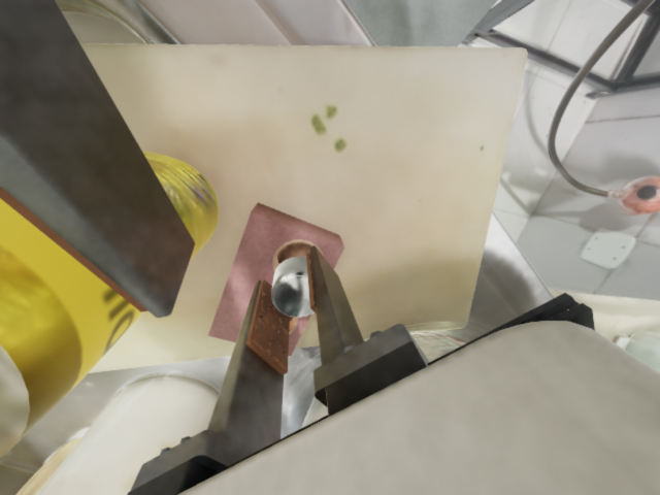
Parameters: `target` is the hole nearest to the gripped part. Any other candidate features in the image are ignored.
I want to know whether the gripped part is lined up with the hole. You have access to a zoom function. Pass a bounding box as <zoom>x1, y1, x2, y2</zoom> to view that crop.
<zoom>240, 200, 350, 310</zoom>
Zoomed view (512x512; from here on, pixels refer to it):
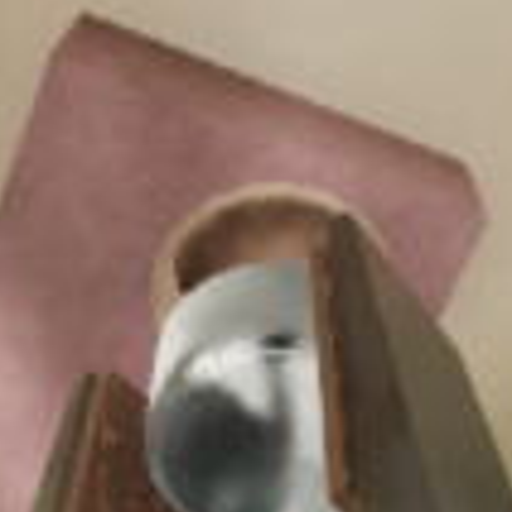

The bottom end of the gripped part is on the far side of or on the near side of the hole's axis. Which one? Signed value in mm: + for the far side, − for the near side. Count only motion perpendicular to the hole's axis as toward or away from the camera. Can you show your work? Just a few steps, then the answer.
Leading end at (273, 361), hole at (275, 295)
Gap along the axis ≈ 15.7 mm
Pushed straight in, it lands at (274, 309)
Its miss has a component of 13.9 px to the far side
Scale that way ≈ 6.22 px/mm
Offset = 13.9 / 6.22 = 2.2 mm
Final answer: 2.2

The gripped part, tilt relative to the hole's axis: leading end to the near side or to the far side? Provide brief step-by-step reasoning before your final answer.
If it were straight, the gripped part would be seen about 29° from end-on
It's seen about 33° from end-on
Its tail end leans 33 - 29 = 4° to the far side, so its leading end points to the near side
Final answer: Near side
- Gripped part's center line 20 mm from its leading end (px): (275, 454)
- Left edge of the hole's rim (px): (165, 295)
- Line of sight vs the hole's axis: 26 deg
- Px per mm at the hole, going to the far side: 6.2
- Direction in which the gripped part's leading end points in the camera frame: [-0.12, -0.43, 0.89]
